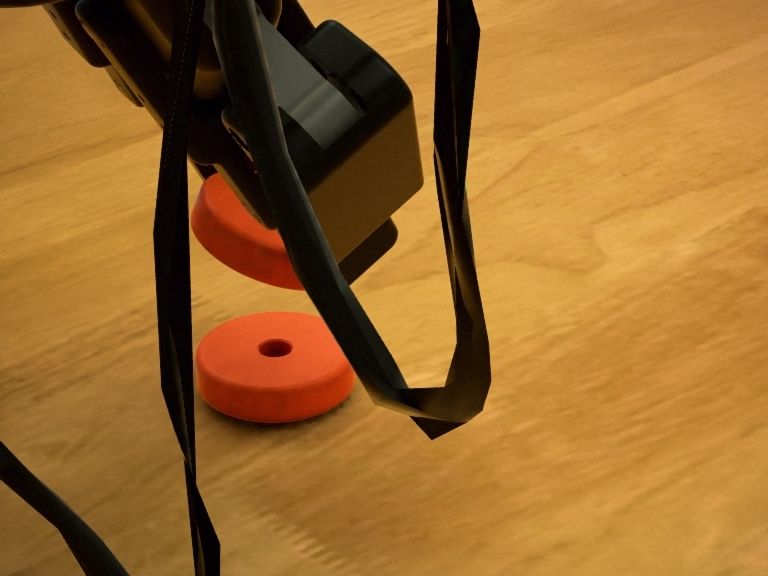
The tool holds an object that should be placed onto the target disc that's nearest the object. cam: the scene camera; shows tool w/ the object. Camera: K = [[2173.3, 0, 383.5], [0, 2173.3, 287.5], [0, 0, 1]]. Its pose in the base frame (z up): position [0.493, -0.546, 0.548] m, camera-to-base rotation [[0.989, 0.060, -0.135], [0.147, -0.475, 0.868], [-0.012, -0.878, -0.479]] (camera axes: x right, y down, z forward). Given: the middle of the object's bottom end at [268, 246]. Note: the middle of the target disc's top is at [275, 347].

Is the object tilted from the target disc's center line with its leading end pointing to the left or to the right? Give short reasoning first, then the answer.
Leading end at [268, 246]
10 mm back along its center line: [282, 209]
If it were straight, that would be at [266, 207]
The difference has a component of 16.0 px to the right
At about 4.48 px/mm, that's 16.0 / 4.48 = 3.6 mm
Its tail end leans asin(3.6 / 10) = 21° that way, so its leading end points to the left
=> left

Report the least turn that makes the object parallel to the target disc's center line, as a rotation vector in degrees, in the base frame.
[4, -21, 0]

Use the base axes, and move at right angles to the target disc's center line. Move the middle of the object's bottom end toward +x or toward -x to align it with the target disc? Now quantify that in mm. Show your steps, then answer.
Move to the right ≈ 0.7 mm, along [0.98, 0.21, 0.00]
Move further from the camera ≈ 7.1 mm, along [-0.21, 0.98, 0.00]
x: 0.7 × 0.98 + 7.1 × -0.21 = -0.8 mm
=> -x, 0.8 mm

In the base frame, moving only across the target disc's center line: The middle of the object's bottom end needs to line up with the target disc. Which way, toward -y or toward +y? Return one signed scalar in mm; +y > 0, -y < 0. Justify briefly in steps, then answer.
Move to the right ≈ 0.7 mm, along [0.98, 0.21, 0.00]
Move further from the camera ≈ 7.1 mm, along [-0.21, 0.98, 0.00]
y: 0.7 × 0.21 + 7.1 × 0.98 = 7.1 mm
=> 7.1

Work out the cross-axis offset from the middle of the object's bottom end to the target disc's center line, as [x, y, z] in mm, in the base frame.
[-0.9, 7.1, 0.0]

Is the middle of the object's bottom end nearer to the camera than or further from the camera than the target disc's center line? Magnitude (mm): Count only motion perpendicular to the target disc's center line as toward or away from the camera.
nearer, 7.1 mm

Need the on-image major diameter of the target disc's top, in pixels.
159 px

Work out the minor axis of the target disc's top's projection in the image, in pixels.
80 px

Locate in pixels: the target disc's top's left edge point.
[194, 351]

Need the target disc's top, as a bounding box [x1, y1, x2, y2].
[195, 309, 354, 389]

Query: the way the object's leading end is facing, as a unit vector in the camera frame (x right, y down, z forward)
[-0.35, 0.83, 0.44]

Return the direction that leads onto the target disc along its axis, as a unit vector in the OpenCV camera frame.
[0.01, 0.88, 0.48]

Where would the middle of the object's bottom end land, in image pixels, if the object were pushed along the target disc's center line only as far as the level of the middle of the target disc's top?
[273, 363]
